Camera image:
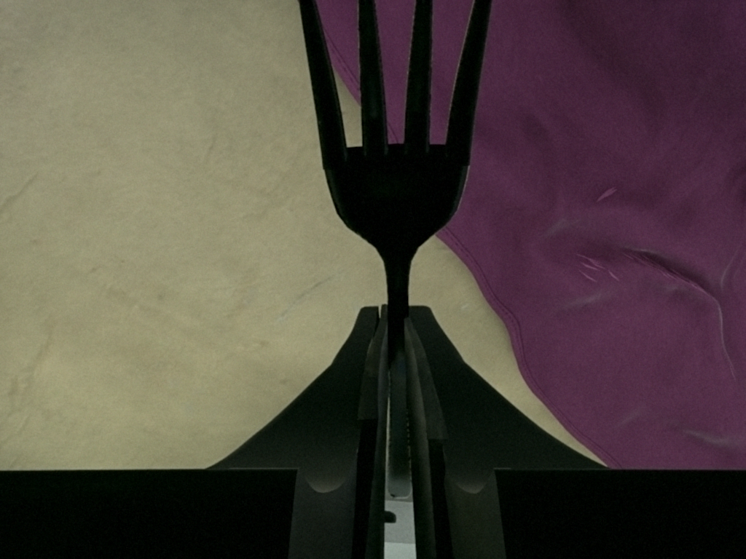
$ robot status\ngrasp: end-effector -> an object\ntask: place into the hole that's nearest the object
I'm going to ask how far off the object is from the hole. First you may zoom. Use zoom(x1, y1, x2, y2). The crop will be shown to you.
zoom(350, 430, 470, 550)
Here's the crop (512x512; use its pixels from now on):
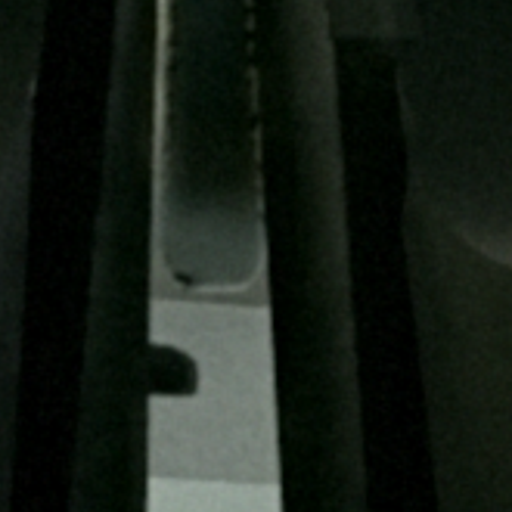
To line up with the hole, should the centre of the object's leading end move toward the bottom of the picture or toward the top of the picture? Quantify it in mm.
3 mm down
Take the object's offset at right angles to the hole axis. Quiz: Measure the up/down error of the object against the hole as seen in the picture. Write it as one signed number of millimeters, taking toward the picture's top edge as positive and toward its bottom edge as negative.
+3 mm
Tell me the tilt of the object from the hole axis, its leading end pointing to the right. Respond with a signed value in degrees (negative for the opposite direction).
17
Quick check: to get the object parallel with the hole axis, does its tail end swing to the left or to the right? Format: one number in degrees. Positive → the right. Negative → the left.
17
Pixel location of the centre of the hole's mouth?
(133, 367)
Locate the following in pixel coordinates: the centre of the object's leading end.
(212, 285)
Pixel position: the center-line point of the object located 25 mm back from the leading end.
(212, 188)
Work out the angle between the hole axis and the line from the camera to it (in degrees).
22
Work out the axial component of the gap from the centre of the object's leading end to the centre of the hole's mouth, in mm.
14
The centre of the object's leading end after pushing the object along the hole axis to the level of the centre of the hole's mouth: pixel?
(166, 332)
